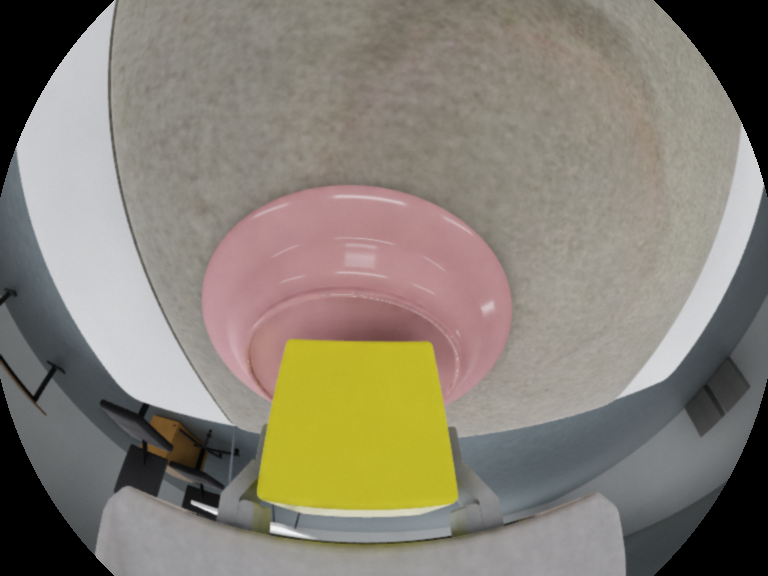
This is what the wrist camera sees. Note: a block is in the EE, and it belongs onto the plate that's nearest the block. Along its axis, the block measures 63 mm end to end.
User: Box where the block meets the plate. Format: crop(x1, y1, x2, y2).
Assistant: crop(120, 80, 580, 540)
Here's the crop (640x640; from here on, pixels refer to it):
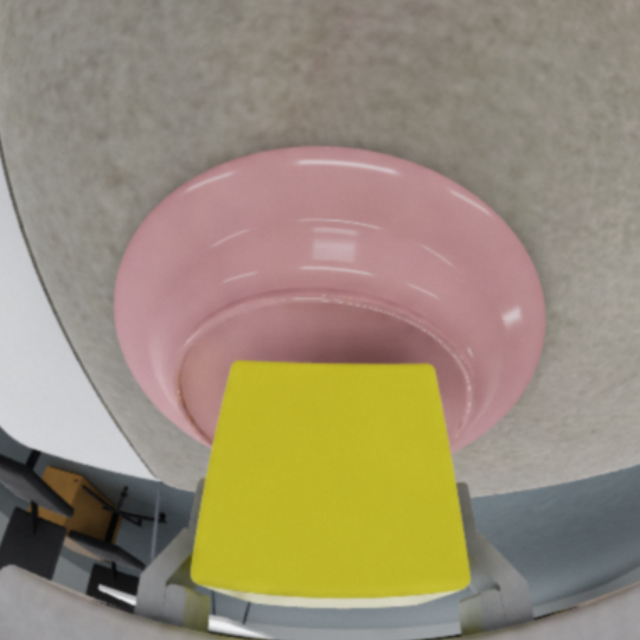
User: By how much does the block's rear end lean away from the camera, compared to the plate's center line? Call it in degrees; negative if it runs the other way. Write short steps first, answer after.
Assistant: If it were straight, the block would be seen about 53° from end-on
It's seen about 59° from end-on
Its rear end leans 59 - 53 = 6° farther from the camera, so its leading end points closer to the camera
Answer: +6
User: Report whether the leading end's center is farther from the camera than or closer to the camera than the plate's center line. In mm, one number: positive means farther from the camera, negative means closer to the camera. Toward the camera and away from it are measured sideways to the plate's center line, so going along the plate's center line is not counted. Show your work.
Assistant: Leading end at (333, 415), plate at (321, 417)
Gap along the axis ≈ 13.3 mm
Pushed straight on, it lands at (334, 386)
Its miss has a component of 32.0 px closer to the camera
Scale that way ≈ 1.59 px/mm
Offset = 32.0 / 1.59 = 20.1 mm
Answer: -20.1
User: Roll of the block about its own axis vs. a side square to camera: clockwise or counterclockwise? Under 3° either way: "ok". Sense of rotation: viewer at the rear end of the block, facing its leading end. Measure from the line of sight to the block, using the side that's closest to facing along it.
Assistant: ok
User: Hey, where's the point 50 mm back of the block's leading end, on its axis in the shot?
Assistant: (332, 560)
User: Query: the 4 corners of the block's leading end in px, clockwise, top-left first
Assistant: (232, 356), (434, 360), (406, 451), (264, 449)
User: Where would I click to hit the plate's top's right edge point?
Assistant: (462, 420)
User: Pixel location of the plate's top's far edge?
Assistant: (320, 482)
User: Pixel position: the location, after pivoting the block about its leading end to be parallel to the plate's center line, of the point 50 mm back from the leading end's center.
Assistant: (330, 557)
